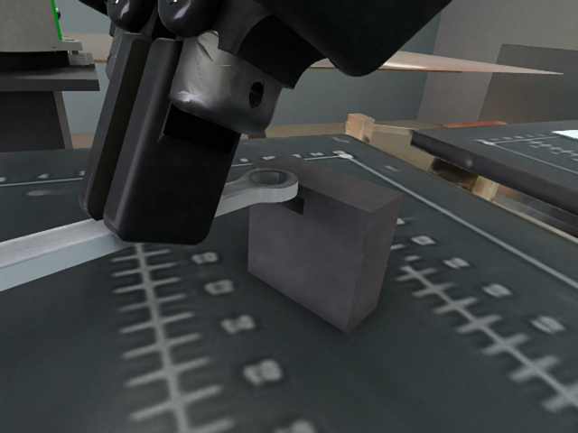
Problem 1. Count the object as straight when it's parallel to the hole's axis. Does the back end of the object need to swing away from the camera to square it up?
No
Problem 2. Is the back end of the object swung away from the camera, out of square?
Yes
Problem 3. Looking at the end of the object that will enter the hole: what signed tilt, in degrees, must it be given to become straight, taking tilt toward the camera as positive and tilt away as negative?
-3°
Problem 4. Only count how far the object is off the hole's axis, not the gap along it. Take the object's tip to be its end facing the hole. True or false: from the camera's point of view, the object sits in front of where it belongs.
True
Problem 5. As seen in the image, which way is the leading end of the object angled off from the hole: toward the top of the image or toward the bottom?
bottom
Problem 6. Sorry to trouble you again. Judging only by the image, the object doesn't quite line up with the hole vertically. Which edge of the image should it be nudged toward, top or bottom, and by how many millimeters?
Bottom, 4.9 mm
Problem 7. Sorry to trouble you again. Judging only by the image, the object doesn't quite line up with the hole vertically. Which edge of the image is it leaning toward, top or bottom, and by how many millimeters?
Top, 4.9 mm
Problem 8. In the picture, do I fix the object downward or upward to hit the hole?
Fix it downward in the picture.
